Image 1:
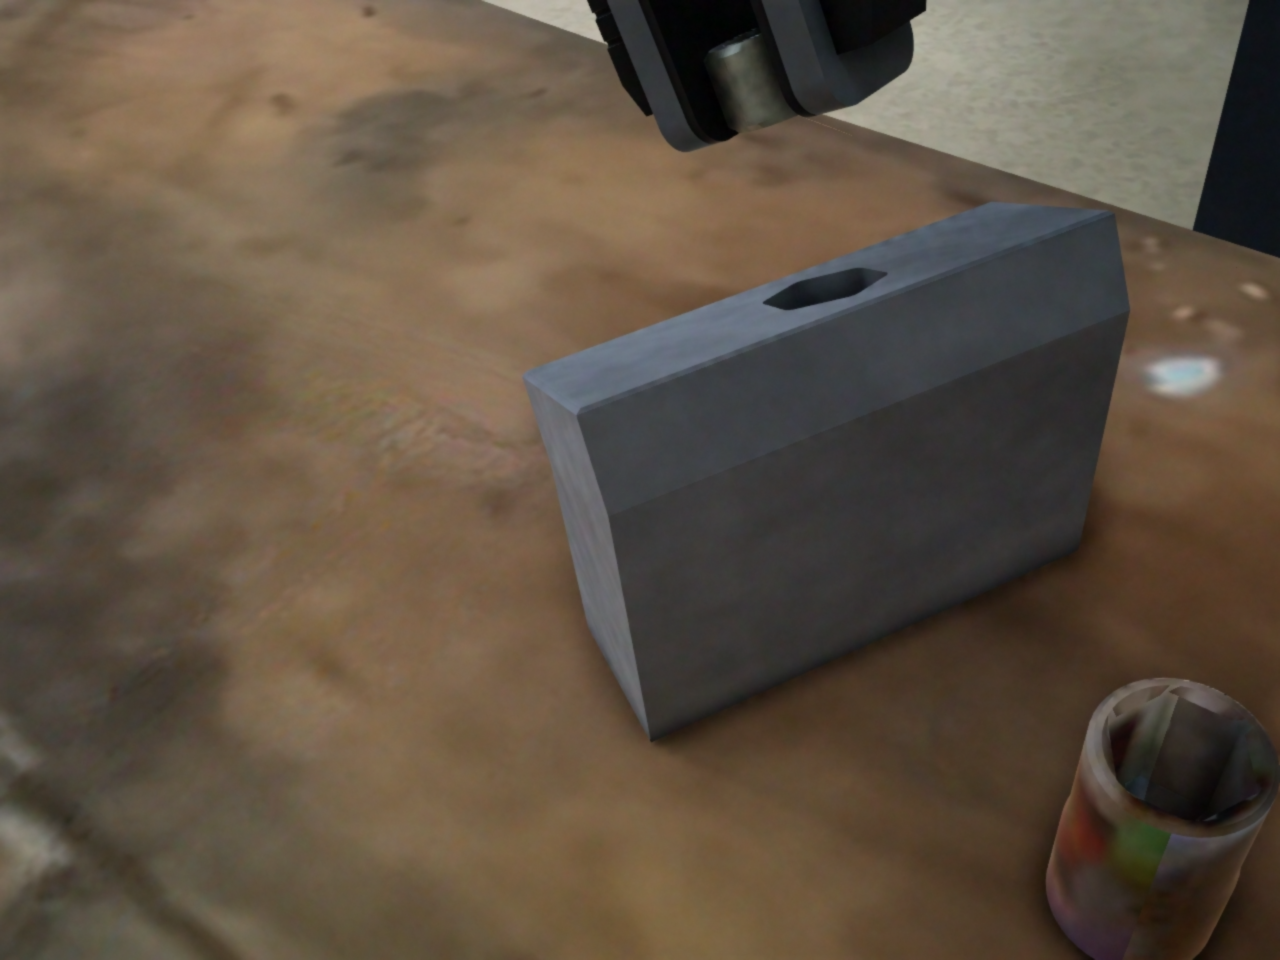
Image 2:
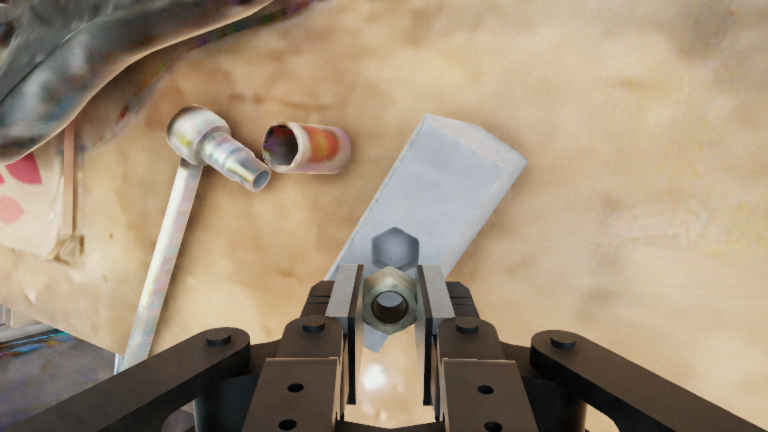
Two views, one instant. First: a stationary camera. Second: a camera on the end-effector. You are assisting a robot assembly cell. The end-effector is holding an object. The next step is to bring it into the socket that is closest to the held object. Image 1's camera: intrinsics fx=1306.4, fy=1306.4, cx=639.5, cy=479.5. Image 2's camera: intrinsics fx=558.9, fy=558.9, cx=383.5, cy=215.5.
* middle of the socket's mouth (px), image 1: (824, 288)
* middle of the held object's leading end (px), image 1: (789, 110)
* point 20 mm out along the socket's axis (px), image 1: (790, 145)
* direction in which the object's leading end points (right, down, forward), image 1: [0.38, 0.86, 0.34]
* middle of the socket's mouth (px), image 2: (394, 252)
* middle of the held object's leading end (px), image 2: (389, 292)
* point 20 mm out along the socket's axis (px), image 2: (390, 280)
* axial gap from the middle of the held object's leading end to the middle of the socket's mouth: 24 mm
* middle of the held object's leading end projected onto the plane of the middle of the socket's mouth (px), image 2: (394, 256)
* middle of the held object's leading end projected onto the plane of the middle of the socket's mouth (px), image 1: (830, 284)

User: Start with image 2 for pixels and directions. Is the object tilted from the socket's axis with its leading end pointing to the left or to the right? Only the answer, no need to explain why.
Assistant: left

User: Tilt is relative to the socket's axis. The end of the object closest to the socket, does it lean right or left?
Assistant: It leans left.

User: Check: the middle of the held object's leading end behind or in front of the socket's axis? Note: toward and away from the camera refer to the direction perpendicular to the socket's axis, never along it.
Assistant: behind

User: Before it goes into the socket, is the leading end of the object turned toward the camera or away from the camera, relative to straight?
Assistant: away

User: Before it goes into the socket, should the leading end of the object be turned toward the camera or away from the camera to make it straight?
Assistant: toward

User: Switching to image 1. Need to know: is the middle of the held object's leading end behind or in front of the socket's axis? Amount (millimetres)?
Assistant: behind, 1 mm

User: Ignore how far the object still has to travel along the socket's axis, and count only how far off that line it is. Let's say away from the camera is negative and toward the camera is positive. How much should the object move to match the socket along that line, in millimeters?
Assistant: +1 mm
